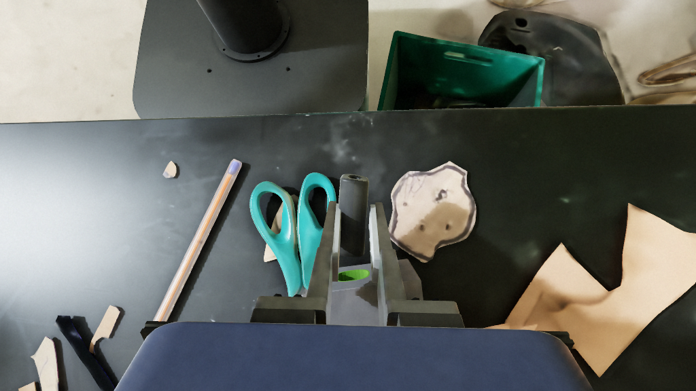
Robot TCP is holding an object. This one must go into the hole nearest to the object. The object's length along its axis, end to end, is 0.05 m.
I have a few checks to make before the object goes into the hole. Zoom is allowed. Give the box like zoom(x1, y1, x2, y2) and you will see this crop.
zoom(260, 130, 430, 300)
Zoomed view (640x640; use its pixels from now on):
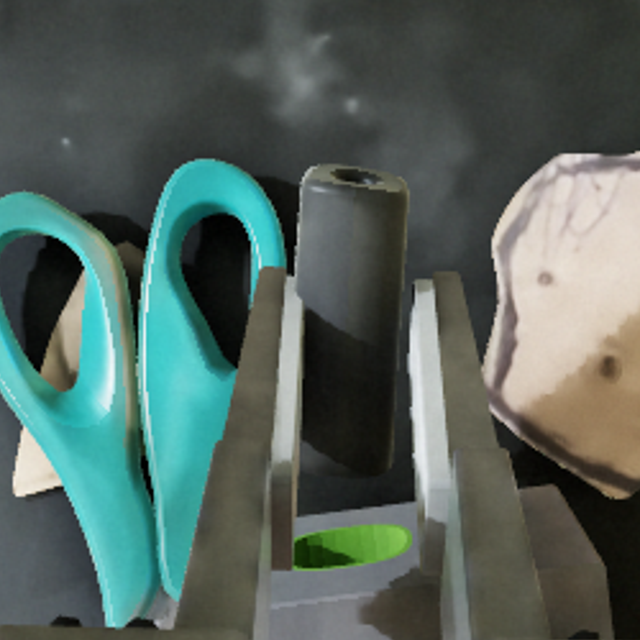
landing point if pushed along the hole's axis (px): (348,535)
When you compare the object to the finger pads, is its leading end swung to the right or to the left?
left
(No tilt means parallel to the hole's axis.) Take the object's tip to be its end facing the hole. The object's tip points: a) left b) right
a
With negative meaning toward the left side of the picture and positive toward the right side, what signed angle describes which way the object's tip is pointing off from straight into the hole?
-11°
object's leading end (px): (337,455)
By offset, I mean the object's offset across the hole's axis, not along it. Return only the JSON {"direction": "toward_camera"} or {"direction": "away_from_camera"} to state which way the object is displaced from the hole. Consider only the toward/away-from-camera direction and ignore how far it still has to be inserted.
{"direction": "away_from_camera"}
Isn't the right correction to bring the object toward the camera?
Yes
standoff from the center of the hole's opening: 14.0 mm
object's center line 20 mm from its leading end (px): (345,346)
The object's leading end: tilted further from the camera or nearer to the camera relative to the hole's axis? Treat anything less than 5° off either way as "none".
further
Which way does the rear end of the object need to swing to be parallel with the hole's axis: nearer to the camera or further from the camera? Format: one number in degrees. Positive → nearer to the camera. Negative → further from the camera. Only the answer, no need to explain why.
-14
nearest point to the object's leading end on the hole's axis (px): (335,464)
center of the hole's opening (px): (346,546)
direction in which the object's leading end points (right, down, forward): [-0.07, 0.94, 0.33]
